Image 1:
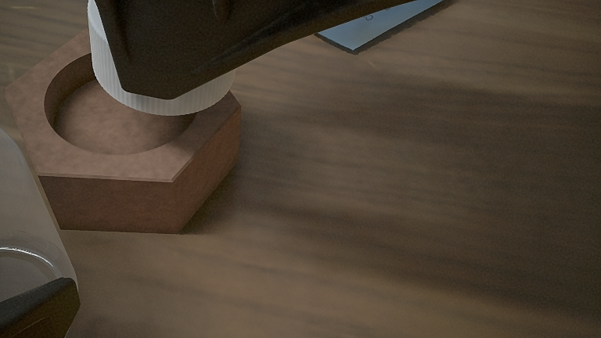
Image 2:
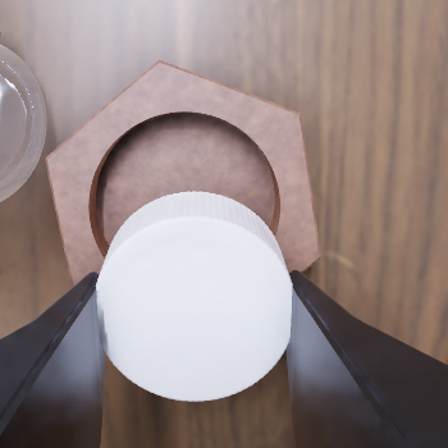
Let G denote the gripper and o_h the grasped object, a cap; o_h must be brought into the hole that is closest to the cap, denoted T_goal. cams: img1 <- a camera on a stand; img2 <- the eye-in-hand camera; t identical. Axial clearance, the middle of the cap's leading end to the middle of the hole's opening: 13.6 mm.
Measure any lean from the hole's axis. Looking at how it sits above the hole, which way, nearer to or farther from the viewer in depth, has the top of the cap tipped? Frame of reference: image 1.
Toward the viewer
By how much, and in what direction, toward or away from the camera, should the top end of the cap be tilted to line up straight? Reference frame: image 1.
2.4° away from the camera
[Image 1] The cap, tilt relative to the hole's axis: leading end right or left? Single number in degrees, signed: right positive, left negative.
-5.1
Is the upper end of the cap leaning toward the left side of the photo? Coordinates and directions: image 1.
No
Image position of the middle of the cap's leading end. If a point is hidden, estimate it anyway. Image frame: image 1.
(166, 63)
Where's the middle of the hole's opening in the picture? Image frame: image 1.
(124, 96)
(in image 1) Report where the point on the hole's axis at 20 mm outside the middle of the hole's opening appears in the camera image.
(114, 41)
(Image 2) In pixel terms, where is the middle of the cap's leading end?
(194, 279)
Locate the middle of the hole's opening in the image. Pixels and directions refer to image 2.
(184, 208)
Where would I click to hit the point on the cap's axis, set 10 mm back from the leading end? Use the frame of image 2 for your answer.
(194, 298)
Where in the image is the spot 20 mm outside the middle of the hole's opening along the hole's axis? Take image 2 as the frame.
(182, 226)
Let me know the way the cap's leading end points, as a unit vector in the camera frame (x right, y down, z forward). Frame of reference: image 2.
[-0.11, -0.32, 0.94]
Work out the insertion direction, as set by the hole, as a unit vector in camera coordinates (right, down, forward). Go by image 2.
[-0.11, -0.23, 0.97]
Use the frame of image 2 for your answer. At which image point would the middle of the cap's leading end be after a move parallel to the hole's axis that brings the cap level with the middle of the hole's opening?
(194, 262)
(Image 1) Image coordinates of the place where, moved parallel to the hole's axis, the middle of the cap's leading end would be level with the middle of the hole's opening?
(169, 99)
